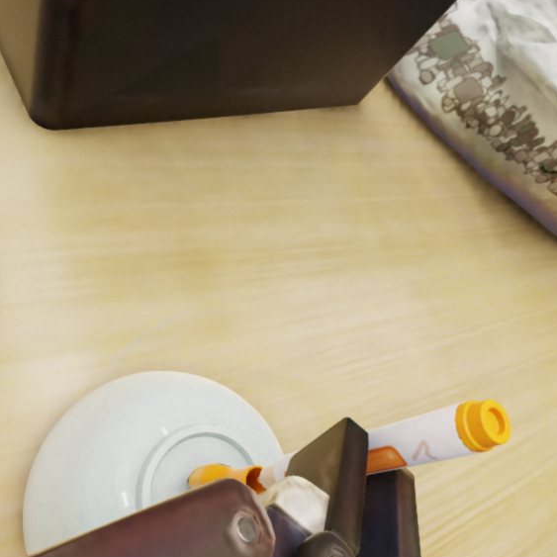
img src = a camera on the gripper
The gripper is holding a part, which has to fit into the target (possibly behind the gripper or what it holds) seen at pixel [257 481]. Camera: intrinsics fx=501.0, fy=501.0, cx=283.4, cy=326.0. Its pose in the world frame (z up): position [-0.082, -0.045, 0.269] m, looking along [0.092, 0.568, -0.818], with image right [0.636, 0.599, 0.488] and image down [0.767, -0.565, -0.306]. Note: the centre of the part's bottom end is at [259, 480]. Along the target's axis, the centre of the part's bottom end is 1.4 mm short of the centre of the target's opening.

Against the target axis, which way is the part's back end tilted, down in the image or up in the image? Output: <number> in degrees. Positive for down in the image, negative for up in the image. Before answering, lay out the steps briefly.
Leading end at [259, 480]
50 mm back along its center line: [354, 458]
If it were straight, that would be at [347, 469]
The difference has a component of 10.2 px up in the image
At about 4.08 px/mm, that's 10.2 / 4.08 = 2.5 mm
Its back end leans asin(2.5 / 50) = 3° that way, so its leading end points down in the image
Answer: -3
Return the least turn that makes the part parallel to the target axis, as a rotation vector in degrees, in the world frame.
[4, 0, 0]
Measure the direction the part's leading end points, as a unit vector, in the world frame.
[0.00, -0.07, -1.00]
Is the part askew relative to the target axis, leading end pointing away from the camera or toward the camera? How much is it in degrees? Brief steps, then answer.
If it were straight, the part would be seen about 27° from end-on
It's seen about 30° from end-on
Its back end leans 30 - 27 = 3° away from the camera, so its leading end points toward the camera
Answer: Toward, 3°
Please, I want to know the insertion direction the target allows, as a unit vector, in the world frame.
[0.00, 0.00, -1.00]
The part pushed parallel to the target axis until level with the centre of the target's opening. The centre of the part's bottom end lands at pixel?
[257, 480]
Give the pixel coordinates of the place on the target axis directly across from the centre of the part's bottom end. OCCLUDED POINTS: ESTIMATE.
[259, 480]
